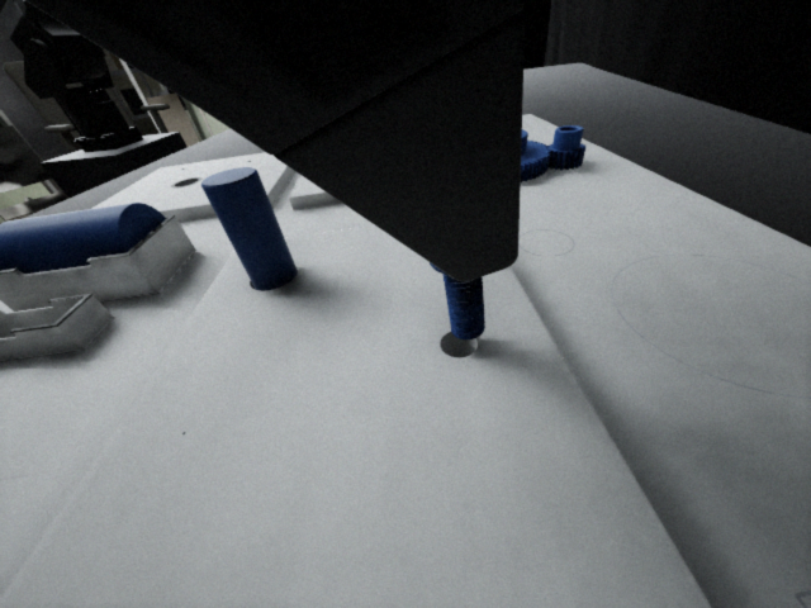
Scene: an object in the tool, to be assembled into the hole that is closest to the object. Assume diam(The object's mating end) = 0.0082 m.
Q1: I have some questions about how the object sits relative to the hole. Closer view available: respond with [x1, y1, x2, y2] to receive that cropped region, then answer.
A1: [390, 260, 520, 390]
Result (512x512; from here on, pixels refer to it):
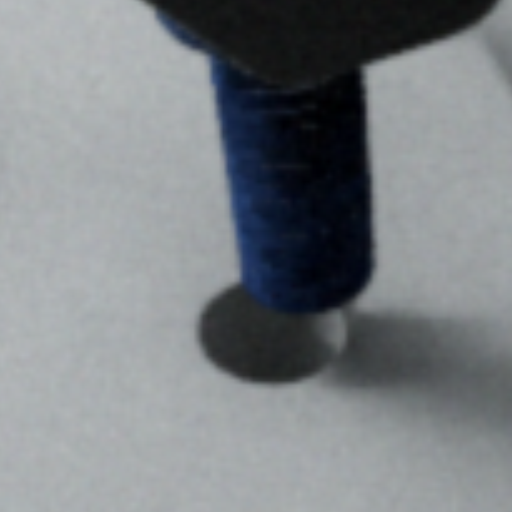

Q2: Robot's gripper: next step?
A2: Swing the object's rear end 4.3° right, pivoting on its leading end. Move the object 0.002 m left and 0.001 m towards the camera. Then push it straight in.

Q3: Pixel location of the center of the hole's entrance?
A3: [270, 328]

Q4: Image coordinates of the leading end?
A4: [307, 269]

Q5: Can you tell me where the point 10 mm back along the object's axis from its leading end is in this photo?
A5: [295, 145]

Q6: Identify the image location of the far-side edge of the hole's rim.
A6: [271, 278]

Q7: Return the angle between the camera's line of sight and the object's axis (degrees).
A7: 45.4°

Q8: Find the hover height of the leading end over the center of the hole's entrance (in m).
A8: 0.004 m

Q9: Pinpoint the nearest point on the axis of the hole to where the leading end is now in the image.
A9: [269, 280]

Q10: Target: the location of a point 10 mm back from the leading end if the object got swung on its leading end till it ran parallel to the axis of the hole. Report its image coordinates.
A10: [309, 145]

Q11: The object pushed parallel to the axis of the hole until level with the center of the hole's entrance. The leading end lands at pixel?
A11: [306, 317]
